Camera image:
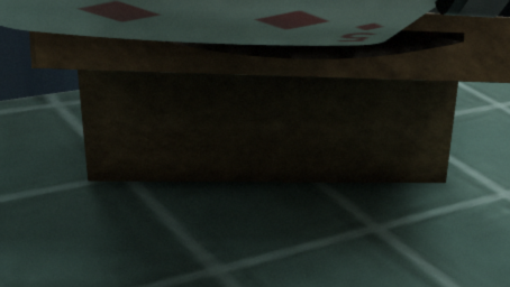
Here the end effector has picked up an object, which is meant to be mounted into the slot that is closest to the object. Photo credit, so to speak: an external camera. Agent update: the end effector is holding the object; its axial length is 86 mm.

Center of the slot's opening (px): [293, 42]
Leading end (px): [201, 39]
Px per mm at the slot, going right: 5.8
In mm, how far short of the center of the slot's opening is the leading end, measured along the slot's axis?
Hard to tell when looking along the axis: probably 6 to 23 mm. A side view would settle it.
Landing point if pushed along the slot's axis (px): [203, 35]
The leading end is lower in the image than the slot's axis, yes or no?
No
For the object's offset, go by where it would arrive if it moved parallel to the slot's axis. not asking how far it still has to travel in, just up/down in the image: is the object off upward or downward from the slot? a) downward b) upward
b
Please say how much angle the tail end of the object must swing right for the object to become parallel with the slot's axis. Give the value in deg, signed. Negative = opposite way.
-4
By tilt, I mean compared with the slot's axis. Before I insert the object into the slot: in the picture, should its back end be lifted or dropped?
Dropped
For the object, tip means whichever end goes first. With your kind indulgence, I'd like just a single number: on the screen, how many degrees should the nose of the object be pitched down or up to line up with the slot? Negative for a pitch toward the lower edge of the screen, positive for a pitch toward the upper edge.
+11°
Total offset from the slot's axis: 15 mm
